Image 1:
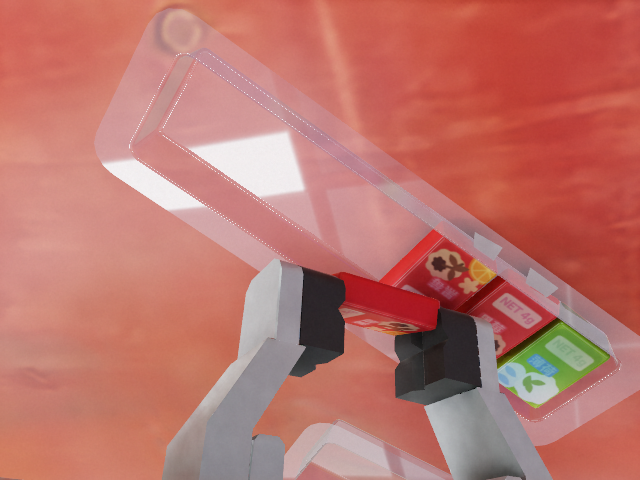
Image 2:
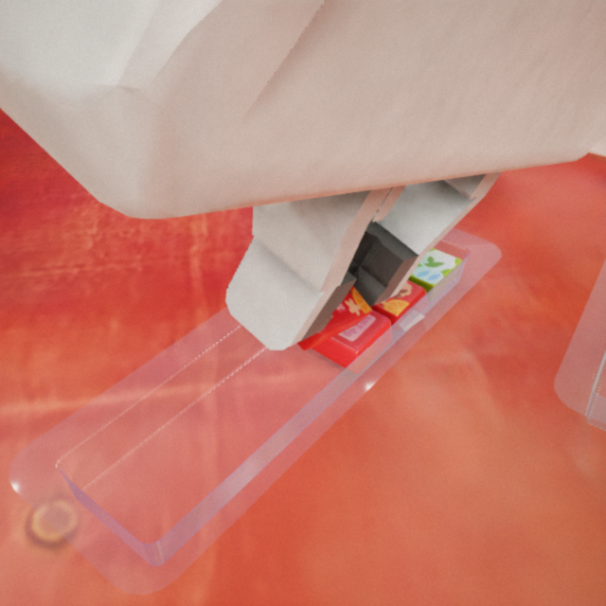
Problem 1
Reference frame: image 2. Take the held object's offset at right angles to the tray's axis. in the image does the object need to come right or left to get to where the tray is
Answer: left

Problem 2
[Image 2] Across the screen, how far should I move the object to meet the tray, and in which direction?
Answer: 1.8 mm to the left

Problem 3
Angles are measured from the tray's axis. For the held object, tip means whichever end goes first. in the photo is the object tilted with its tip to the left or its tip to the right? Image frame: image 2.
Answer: left

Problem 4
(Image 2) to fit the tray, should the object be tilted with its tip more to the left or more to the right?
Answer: right

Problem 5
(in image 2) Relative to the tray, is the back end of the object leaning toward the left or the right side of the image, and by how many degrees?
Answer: Toward the right side, 37 degrees

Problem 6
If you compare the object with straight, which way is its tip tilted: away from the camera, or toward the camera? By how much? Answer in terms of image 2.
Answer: Away from the camera, 3 degrees

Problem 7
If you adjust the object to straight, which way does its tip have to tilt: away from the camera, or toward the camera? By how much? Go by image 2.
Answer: Toward the camera, 3 degrees
